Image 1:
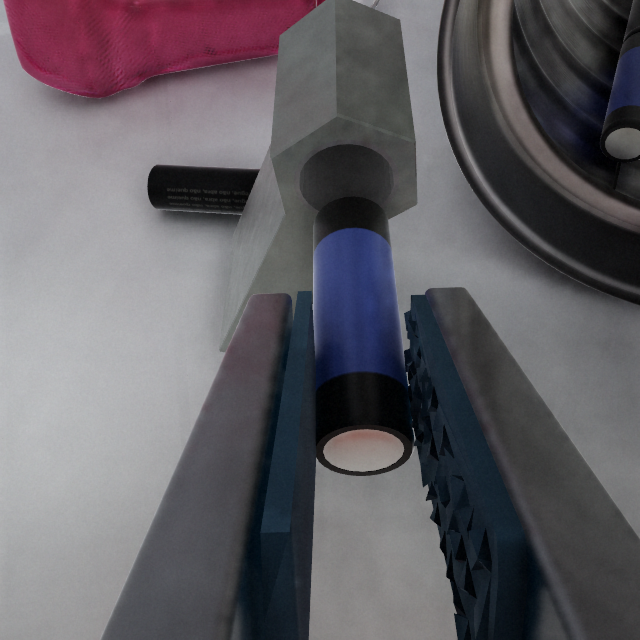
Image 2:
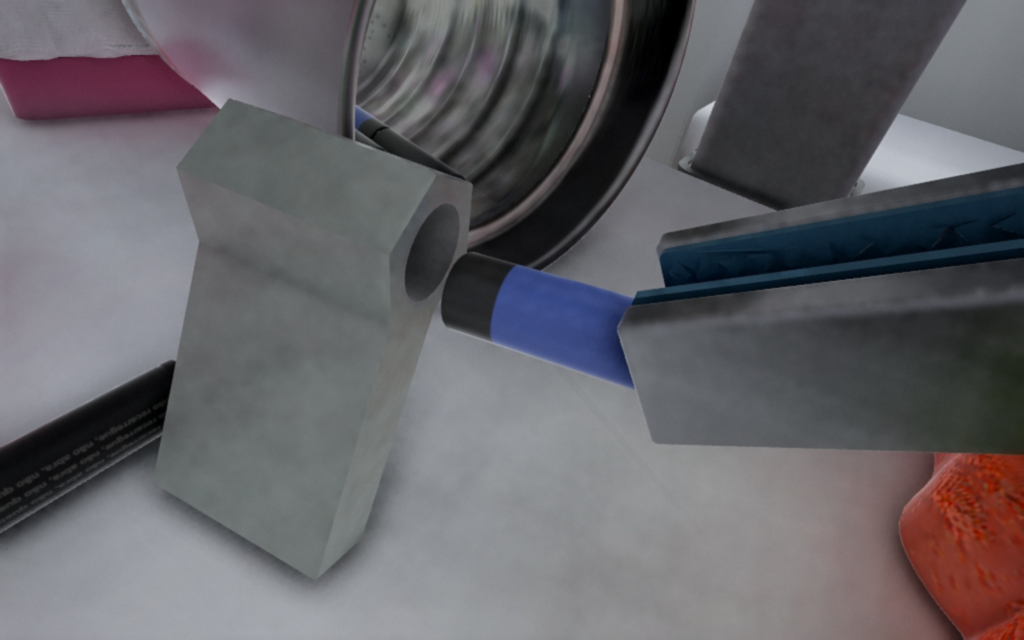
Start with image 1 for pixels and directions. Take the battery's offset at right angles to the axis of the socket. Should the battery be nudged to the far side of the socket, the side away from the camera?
No
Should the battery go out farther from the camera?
No
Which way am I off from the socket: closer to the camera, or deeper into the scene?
Deeper into the scene.
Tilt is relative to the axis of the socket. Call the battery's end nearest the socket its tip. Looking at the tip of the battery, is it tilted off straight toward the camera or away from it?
Away
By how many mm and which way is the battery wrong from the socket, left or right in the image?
1 mm right
